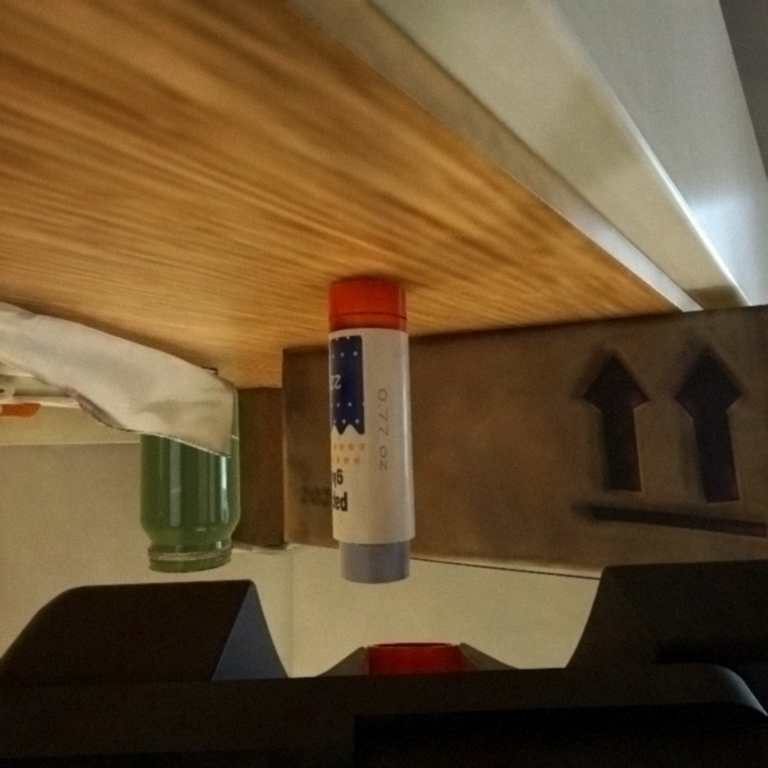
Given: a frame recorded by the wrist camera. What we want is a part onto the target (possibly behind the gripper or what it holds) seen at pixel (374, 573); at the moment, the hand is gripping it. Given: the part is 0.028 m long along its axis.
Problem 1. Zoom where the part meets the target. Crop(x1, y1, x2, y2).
crop(290, 490, 530, 730)
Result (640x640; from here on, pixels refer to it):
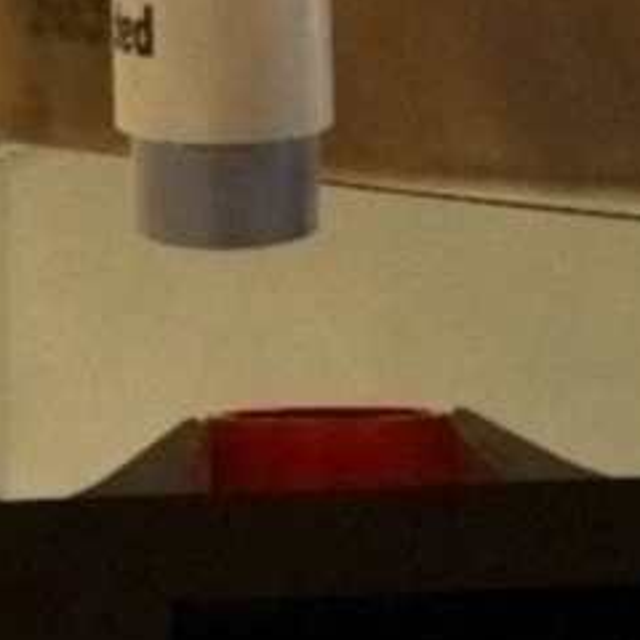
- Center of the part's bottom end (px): (325, 413)
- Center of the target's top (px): (226, 221)
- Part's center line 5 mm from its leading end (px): (327, 464)
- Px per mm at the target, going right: 8.6
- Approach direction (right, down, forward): [-0.01, -1.00, 0.09]
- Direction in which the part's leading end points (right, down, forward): [-0.01, -0.91, 0.41]
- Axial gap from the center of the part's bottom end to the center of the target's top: 18.7 mm
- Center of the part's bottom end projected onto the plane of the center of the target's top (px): (323, 237)
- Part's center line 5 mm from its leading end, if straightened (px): (326, 460)

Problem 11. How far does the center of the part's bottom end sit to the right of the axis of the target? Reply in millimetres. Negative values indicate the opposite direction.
10.9

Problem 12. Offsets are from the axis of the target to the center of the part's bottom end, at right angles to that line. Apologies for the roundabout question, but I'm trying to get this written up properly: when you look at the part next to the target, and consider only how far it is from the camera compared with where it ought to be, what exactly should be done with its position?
Move it farther from the camera

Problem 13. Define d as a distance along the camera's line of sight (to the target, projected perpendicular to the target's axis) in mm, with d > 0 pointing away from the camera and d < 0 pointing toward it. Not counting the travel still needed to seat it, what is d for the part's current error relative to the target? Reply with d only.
-6.5

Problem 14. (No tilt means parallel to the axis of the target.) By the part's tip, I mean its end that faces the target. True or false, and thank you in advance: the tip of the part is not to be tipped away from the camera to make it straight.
True

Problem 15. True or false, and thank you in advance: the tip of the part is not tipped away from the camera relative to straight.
False
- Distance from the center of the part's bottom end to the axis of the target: 12.7 mm
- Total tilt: 19°
